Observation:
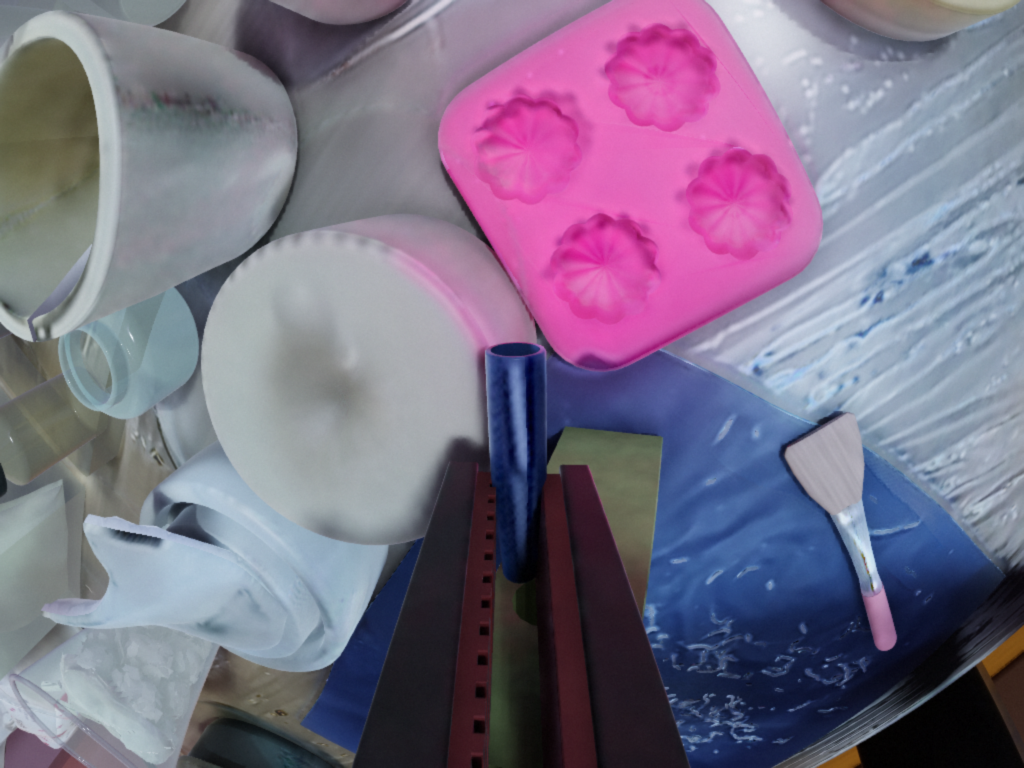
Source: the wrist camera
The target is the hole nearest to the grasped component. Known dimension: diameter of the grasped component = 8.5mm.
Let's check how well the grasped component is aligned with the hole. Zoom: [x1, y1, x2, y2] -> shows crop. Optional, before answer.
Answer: [320, 380, 650, 710]
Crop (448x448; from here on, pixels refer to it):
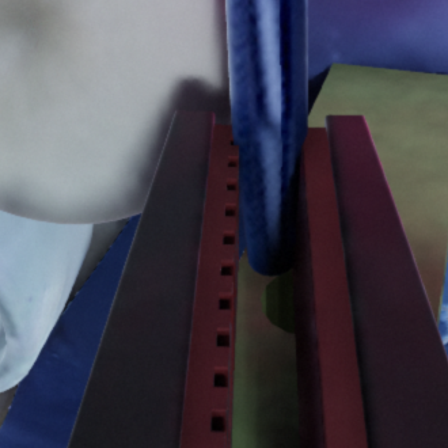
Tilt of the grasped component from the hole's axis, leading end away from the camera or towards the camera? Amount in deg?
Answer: 3° towards
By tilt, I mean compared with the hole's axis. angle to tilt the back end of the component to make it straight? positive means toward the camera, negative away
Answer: +3°
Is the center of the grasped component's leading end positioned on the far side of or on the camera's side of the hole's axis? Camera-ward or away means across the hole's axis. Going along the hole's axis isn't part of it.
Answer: camera's side
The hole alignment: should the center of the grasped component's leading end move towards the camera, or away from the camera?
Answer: away
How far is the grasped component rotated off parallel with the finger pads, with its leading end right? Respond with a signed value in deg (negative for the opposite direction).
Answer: +3
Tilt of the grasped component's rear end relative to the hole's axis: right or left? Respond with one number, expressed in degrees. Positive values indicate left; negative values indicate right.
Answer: +1
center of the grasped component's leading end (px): [273, 265]
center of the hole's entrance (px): [309, 300]
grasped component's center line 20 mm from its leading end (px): [269, 130]
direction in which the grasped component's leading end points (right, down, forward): [0.03, 0.94, 0.33]
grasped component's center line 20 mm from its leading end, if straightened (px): [271, 134]
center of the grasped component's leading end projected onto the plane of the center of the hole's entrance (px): [273, 312]
